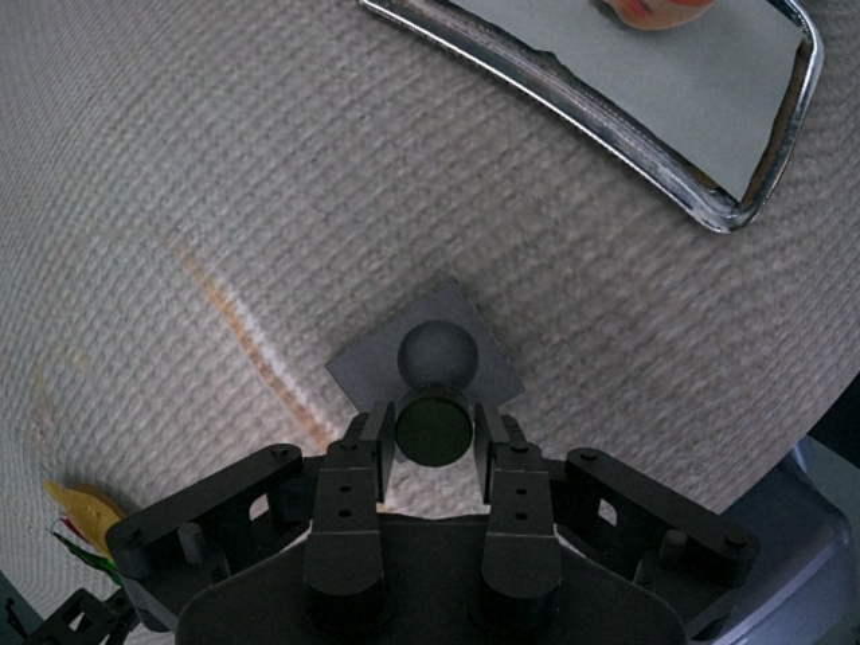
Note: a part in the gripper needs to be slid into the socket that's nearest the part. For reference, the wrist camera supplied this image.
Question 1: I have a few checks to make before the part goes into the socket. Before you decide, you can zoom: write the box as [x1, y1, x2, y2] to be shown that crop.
[290, 300, 530, 540]
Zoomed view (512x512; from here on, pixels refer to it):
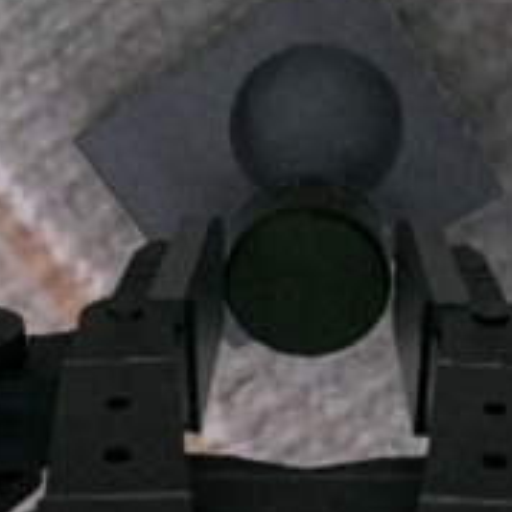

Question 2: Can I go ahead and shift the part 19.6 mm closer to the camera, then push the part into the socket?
Yes. It's already straight, so go ahead.

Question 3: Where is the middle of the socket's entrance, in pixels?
(316, 128)

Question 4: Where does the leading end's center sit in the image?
(308, 247)

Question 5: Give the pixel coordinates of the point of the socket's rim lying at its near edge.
(320, 42)

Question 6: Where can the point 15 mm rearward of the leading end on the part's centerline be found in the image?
(307, 280)

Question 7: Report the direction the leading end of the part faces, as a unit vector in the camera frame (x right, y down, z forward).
[0.02, -0.20, 0.98]

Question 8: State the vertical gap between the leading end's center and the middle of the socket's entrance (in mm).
15.8 mm

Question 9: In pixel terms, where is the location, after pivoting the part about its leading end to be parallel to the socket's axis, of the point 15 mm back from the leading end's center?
(306, 281)

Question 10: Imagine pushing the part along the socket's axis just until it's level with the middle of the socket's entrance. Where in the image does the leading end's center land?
(310, 217)
